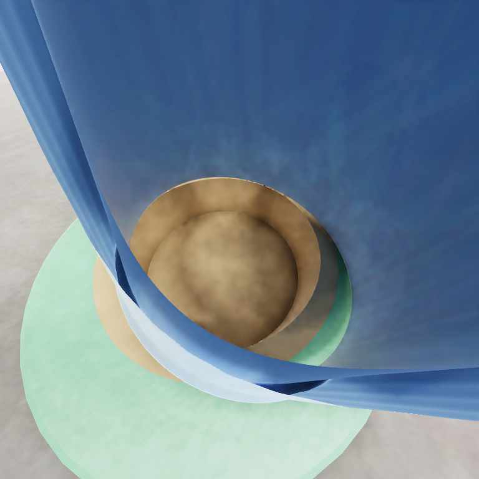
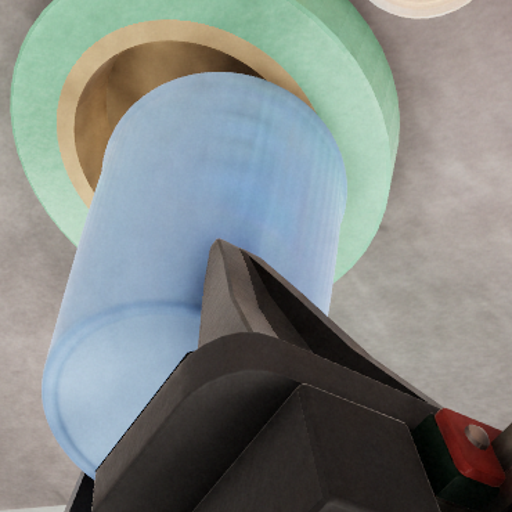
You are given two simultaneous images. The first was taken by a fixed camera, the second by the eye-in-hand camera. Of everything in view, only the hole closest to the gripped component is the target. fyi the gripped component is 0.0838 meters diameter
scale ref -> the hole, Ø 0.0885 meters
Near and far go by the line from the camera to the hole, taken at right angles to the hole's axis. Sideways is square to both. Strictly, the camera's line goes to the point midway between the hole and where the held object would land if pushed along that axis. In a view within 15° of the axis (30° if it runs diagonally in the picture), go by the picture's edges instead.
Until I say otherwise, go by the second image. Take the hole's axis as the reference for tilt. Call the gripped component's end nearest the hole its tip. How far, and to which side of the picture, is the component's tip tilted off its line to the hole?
7° to the left
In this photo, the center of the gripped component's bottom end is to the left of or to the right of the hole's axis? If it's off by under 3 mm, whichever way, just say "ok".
right
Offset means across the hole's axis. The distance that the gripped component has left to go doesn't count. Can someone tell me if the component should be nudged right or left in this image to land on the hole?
It should be nudged left.
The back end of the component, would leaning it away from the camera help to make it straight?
Yes
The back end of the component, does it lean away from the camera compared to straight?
No
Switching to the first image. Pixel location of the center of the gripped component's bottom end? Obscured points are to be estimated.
(253, 241)
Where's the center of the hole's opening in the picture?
(222, 234)
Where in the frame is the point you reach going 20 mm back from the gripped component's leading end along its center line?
(277, 199)
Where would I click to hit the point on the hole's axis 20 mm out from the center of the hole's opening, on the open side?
(218, 200)
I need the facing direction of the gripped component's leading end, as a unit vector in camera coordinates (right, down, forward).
[-0.26, 0.58, 0.77]
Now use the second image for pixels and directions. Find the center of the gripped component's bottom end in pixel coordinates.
(222, 189)
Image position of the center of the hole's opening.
(186, 158)
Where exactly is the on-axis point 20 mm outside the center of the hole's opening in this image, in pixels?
(166, 187)
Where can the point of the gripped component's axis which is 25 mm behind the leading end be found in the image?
(214, 224)
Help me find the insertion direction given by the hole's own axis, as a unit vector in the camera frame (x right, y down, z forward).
[0.31, -0.48, 0.82]
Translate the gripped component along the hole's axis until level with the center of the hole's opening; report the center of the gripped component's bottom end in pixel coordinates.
(230, 174)
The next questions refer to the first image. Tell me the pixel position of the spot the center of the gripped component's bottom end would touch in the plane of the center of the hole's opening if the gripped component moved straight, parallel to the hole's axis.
(251, 254)
